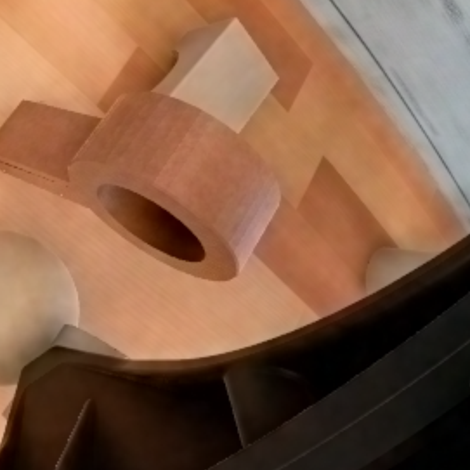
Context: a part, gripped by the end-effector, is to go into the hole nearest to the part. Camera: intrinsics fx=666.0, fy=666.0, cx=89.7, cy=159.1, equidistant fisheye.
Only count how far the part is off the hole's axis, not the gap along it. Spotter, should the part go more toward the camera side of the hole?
Yes
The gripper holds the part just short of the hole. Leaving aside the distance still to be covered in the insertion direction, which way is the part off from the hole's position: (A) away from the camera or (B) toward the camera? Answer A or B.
A
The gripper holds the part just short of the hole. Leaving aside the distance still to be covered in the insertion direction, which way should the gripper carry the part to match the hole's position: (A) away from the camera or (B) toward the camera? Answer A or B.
B
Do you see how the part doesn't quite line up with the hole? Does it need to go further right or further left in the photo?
It needs to go further left.
